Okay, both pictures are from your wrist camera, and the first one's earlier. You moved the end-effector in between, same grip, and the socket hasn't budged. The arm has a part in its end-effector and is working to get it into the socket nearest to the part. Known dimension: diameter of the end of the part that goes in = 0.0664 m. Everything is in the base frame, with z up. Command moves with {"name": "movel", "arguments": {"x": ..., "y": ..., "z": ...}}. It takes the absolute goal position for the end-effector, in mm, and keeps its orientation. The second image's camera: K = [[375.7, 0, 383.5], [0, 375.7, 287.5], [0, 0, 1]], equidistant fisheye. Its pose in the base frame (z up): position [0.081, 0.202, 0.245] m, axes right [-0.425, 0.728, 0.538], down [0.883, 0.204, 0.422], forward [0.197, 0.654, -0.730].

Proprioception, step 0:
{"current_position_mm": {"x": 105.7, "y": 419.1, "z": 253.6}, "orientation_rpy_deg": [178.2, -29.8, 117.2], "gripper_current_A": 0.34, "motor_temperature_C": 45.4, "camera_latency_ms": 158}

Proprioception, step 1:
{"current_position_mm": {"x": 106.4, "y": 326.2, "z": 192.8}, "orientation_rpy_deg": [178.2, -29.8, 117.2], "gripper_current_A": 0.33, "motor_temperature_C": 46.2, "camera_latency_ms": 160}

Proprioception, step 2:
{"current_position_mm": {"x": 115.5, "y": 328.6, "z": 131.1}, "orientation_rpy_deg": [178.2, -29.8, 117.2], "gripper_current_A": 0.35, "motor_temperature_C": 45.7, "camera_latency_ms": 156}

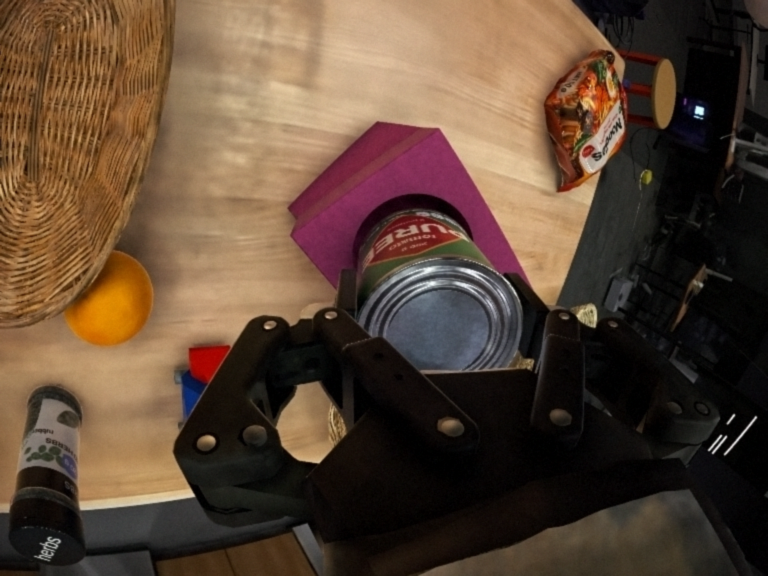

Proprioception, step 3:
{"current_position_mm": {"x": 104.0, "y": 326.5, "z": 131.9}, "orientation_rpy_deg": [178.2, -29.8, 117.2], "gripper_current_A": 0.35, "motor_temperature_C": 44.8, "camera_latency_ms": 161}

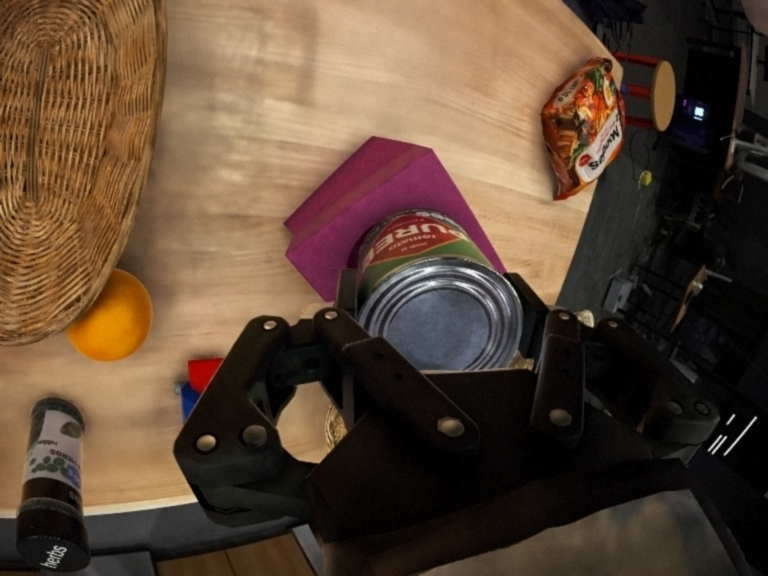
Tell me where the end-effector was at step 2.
{"x": 115.5, "y": 328.6, "z": 131.1}
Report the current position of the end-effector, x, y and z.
{"x": 104.0, "y": 326.5, "z": 131.9}
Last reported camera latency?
161 ms
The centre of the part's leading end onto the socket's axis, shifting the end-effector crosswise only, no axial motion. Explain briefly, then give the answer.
Now at {"x": 104.0, "y": 326.5, "z": 131.9}
Move by {"x": 7.0, "y": -0.9, "z": -1.6}
x: 104.0 + 7.0 = 111.0
y: 326.5 - 0.9 = 325.6
z: 131.9 - 1.6 = 130.3
Final answer: {"name": "movel", "arguments": {"x": 111.0, "y": 325.6, "z": 130.3}}
